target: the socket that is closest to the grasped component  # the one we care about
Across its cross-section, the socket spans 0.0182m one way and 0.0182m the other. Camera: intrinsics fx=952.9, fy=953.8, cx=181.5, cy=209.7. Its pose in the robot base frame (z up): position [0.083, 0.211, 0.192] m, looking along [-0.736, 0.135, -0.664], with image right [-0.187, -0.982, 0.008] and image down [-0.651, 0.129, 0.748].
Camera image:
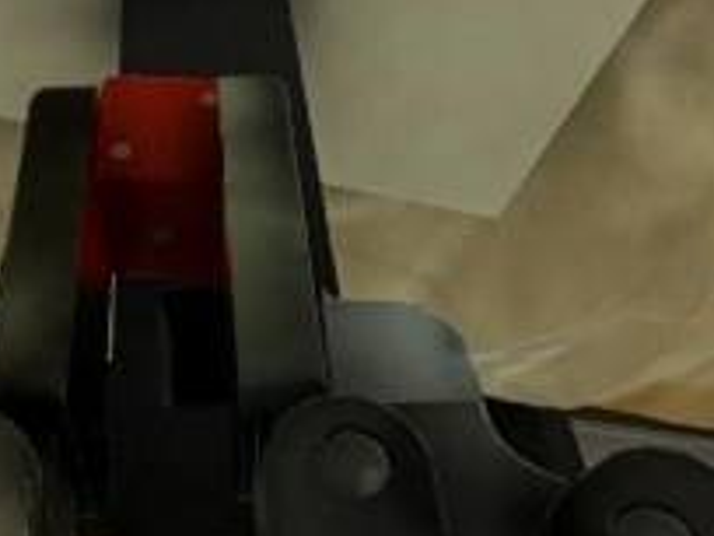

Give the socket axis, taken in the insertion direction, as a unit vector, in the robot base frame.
[-1.00, 0.00, 0.00]

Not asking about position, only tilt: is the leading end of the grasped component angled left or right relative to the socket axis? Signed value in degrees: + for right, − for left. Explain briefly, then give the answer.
Leading end at [173, 226]
10 mm back along its center line: [169, 166]
If it were straight, that would be at [155, 167]
The difference has a component of 13.7 px right
At about 9.26 px/mm, that's 13.7 / 9.26 = 1.5 mm
Its tail end leans asin(1.5 / 10) = 9° that way, so its leading end points left
Final answer: -9

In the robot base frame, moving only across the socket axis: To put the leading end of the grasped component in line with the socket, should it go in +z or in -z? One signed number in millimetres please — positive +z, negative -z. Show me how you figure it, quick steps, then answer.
Move right ≈ 2.4 mm, along [0.00, -0.98, -0.20]
Move away from the camera ≈ -1.9 mm, along [0.00, 0.20, -0.98]
z: 2.4 × -0.2 + -1.9 × -0.98 = 1.4 mm
Final answer: 1.4

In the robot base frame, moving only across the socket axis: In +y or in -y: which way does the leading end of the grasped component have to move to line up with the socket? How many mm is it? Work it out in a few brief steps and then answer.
Move right ≈ 2.4 mm, along [0.00, -0.98, -0.20]
Move away from the camera ≈ -1.9 mm, along [0.00, 0.20, -0.98]
y: 2.4 × -0.98 + -1.9 × 0.2 = -2.7 mm
Final answer: -y, 2.7 mm

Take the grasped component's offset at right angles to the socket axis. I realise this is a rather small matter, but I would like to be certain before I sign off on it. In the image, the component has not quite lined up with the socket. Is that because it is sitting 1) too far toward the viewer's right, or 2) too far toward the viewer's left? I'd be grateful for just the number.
2

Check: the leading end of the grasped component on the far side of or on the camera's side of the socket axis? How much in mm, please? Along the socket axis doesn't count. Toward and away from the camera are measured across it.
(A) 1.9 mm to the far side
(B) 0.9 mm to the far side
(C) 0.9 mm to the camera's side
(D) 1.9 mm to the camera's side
A

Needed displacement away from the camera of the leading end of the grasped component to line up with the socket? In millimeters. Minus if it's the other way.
-1.9

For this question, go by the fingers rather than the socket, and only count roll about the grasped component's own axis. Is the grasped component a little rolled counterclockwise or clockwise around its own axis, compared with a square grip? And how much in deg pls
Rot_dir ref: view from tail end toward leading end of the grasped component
Clockwise, 7 degrees

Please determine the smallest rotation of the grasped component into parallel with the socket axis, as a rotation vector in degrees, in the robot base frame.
[0, 0, 9]

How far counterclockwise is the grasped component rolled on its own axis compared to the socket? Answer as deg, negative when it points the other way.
-8

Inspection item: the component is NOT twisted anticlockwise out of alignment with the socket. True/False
True
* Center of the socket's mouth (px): [226, 339]
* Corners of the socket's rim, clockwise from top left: [157, 293], [288, 275], [303, 391], [159, 409]
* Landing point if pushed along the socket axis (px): [205, 333]
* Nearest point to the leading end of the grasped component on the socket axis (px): [196, 232]
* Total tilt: 9 degrees
